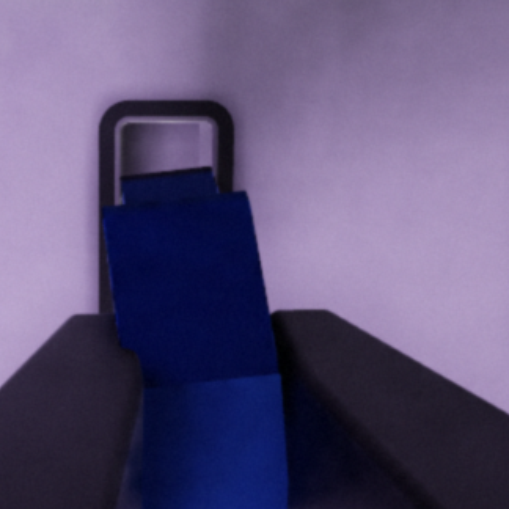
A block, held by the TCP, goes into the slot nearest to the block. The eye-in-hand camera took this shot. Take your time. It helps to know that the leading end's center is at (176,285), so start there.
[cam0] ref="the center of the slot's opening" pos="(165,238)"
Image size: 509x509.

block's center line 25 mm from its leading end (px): (208,448)
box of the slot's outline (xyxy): [120, 121, 212, 350]
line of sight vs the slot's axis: 13 degrees
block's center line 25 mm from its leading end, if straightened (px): (208,383)
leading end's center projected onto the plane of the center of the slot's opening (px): (162,242)
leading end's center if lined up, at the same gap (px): (180,280)
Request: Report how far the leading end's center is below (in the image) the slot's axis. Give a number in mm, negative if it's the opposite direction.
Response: 0
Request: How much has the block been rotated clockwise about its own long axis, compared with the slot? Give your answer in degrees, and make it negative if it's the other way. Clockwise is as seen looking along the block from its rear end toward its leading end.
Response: -7
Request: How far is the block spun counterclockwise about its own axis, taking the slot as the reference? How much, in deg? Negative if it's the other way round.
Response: 7
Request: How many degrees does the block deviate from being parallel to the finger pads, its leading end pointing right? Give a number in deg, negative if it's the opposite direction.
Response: 0
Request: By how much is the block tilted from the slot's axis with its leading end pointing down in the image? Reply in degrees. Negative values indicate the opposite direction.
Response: -10
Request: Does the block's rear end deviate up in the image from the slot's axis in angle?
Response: no
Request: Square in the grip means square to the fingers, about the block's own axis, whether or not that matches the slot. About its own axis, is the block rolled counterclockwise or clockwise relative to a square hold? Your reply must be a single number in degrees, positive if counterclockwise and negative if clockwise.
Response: 6
